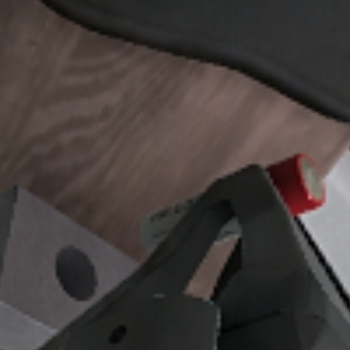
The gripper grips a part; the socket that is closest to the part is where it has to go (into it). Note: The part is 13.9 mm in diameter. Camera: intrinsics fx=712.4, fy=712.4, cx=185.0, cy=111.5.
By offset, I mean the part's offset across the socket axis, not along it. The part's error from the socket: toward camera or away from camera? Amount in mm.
Away from camera, 8.0 mm.
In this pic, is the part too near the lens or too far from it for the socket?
Too far
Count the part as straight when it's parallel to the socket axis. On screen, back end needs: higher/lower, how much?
Higher, 5°
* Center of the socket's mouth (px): (76, 273)
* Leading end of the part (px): (155, 238)
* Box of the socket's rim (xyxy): [55, 246, 96, 301]
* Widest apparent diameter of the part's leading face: 51 px
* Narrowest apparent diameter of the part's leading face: 28 px
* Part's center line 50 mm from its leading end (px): (316, 177)
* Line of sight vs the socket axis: 50 degrees
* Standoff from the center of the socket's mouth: 23.1 mm
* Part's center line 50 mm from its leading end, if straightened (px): (309, 161)
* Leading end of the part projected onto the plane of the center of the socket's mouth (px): (94, 268)
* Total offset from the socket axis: 8.1 mm
